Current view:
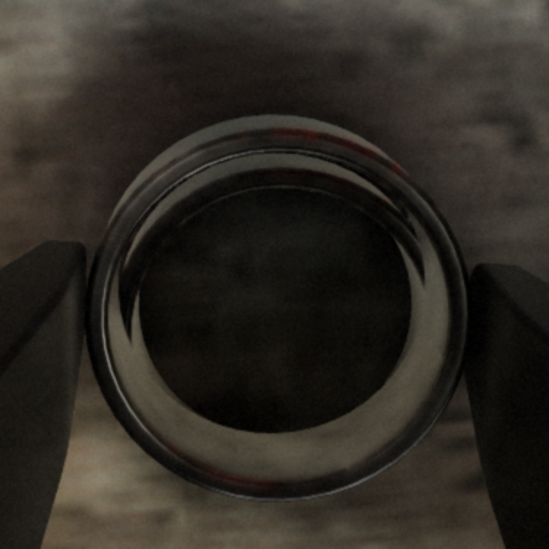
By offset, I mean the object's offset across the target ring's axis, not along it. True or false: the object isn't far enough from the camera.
True
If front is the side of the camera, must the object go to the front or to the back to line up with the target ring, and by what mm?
To the back, 6.2 mm.
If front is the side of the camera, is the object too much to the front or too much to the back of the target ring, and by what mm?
Too much to the front, 6.2 mm.
